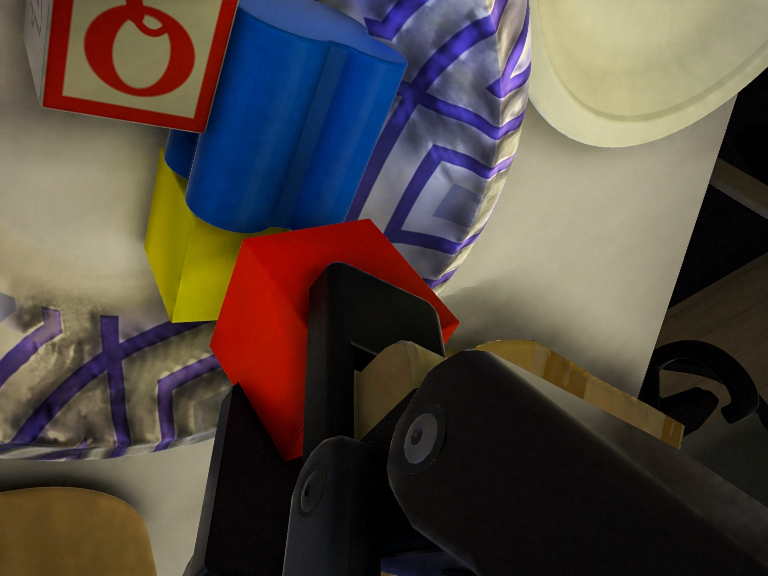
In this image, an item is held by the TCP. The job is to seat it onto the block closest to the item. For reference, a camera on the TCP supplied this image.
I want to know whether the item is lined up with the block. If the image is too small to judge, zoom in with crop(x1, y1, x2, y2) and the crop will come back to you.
crop(110, 40, 480, 410)
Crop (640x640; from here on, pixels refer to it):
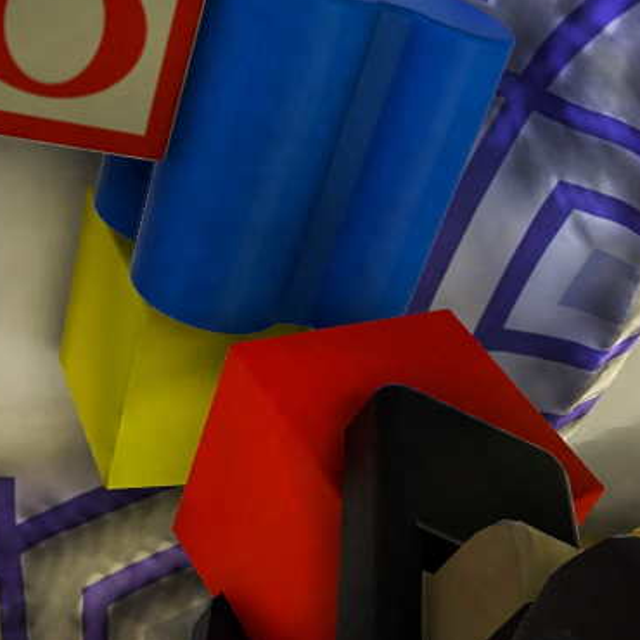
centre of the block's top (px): (236, 401)
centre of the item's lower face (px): (310, 417)
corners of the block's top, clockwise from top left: (144, 302), (366, 311), (308, 480), (103, 492)
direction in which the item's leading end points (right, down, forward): [-0.58, -0.70, 0.42]
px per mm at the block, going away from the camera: 5.7
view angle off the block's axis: 43 deg
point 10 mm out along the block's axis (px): (262, 450)
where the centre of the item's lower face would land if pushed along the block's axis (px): (258, 331)

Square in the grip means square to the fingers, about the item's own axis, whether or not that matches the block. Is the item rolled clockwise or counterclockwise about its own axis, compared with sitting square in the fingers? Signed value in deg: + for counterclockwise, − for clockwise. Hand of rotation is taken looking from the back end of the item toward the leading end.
13

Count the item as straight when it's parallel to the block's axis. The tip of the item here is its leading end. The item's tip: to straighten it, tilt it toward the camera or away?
Away, by 13°.

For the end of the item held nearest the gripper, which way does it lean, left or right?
right

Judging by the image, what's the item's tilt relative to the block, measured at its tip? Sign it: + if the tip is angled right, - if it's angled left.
-5°

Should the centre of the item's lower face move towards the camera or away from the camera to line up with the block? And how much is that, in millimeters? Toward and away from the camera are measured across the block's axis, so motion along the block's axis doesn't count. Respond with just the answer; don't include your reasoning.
away, 8.6 mm

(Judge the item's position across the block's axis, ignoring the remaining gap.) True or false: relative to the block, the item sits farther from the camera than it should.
False

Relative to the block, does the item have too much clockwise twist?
No.

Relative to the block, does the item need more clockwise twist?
Yes.
